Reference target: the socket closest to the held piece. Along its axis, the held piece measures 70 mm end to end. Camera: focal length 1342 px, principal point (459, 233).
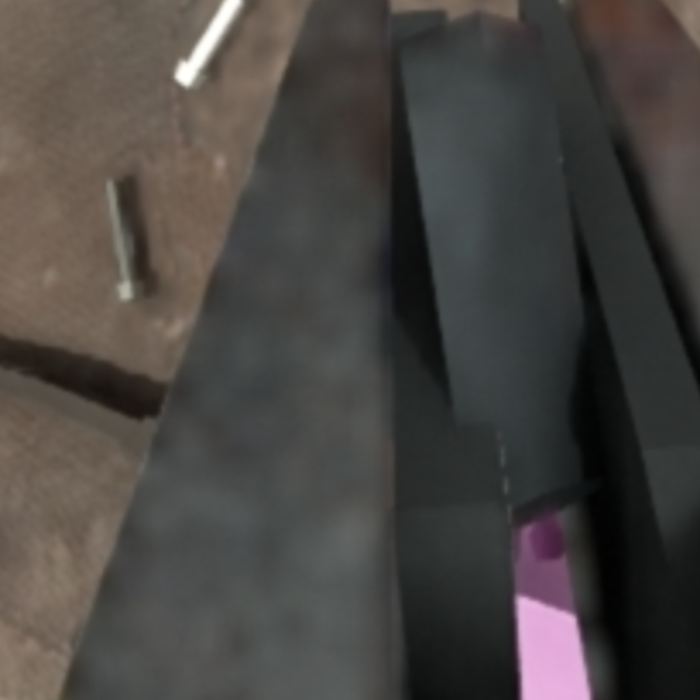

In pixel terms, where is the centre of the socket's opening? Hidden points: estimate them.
(553, 533)

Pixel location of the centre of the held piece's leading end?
(514, 553)

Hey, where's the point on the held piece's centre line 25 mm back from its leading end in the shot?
(503, 447)

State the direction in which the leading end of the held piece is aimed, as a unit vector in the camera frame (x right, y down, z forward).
[0.06, 0.48, 0.88]

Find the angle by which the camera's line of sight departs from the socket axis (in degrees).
41

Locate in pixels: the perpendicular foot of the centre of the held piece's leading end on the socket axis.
(553, 524)

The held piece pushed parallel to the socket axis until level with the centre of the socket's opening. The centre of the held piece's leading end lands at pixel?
(514, 562)

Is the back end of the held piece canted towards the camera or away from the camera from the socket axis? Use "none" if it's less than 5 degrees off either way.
Towards

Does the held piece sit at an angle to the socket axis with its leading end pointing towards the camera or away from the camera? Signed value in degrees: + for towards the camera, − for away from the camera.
-26

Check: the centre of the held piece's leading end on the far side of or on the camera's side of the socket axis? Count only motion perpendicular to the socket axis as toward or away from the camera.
Camera's side

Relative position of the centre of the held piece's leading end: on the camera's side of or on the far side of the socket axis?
Camera's side

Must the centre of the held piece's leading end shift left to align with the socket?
No

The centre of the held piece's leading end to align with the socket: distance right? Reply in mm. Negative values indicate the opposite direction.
3.3
